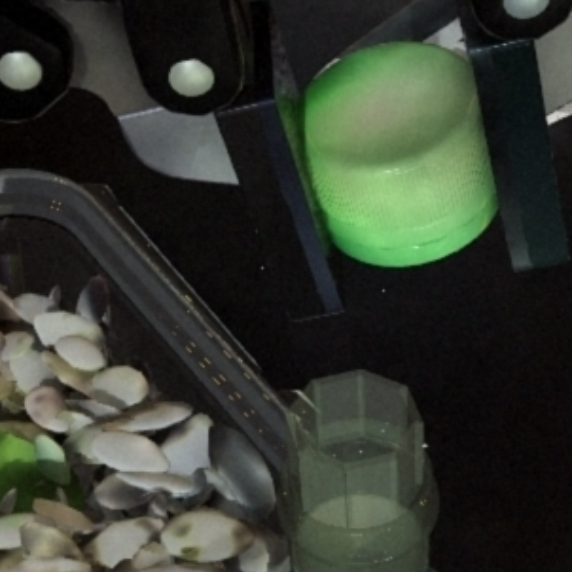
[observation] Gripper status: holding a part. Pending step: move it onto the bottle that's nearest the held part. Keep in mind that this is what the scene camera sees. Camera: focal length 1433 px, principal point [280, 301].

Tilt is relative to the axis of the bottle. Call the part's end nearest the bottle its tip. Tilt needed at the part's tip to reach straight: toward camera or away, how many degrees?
Toward, 7°
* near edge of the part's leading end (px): [415, 266]
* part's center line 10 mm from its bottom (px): [397, 145]
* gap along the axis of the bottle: 36 mm
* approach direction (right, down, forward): [0.07, 0.74, 0.67]
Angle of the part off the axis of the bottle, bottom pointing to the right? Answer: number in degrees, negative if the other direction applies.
10
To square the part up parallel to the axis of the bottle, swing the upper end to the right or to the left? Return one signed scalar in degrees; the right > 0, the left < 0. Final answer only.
10
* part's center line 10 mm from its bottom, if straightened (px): [410, 138]
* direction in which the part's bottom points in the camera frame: [0.25, 0.64, 0.73]
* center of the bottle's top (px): [353, 418]
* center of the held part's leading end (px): [410, 198]
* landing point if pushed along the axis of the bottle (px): [411, 384]
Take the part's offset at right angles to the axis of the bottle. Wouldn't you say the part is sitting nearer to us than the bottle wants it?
No
